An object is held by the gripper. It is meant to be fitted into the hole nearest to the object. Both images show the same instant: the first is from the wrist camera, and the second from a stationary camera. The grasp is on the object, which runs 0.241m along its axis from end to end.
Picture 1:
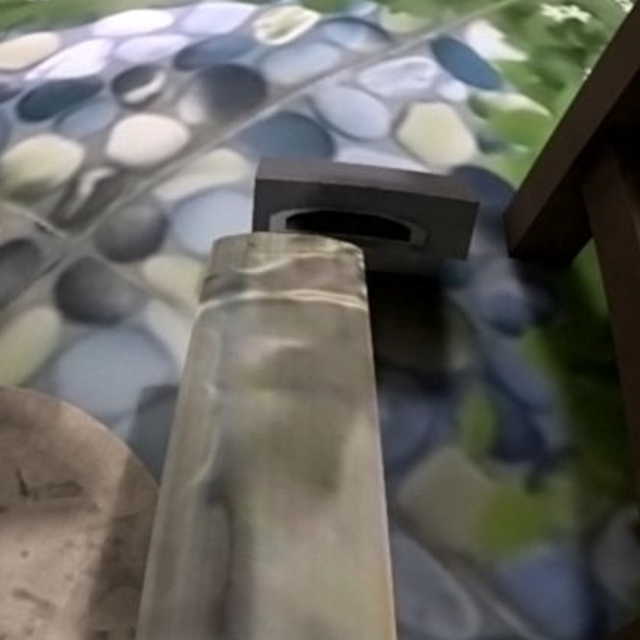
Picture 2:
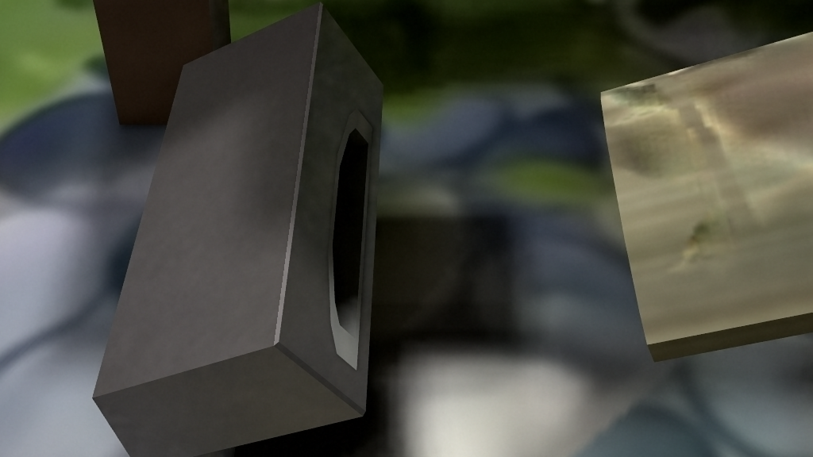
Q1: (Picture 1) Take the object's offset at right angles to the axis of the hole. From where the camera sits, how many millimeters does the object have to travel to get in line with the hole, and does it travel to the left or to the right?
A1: 20.9 mm, to the right
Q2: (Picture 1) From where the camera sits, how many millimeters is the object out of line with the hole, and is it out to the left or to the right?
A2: 20.9 mm, to the left
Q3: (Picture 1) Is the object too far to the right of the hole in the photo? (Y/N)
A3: N
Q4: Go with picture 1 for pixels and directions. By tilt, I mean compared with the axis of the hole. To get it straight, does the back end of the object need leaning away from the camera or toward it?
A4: Toward the camera
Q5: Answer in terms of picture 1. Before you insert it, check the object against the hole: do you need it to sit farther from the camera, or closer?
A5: Farther
